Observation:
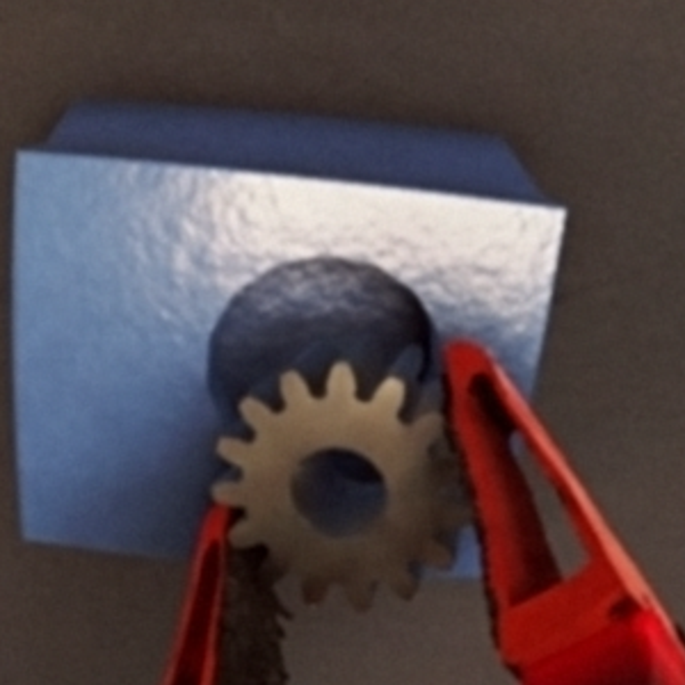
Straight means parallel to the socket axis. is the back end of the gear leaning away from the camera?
no
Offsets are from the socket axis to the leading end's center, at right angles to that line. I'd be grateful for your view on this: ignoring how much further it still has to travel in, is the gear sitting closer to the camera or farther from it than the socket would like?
farther
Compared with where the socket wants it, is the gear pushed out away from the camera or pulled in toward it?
Pushed out
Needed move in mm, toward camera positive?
13.1 mm
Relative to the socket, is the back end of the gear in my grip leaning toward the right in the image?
No
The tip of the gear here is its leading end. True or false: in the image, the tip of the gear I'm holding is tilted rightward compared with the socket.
True
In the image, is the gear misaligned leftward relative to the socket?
No
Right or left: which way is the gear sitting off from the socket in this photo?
right
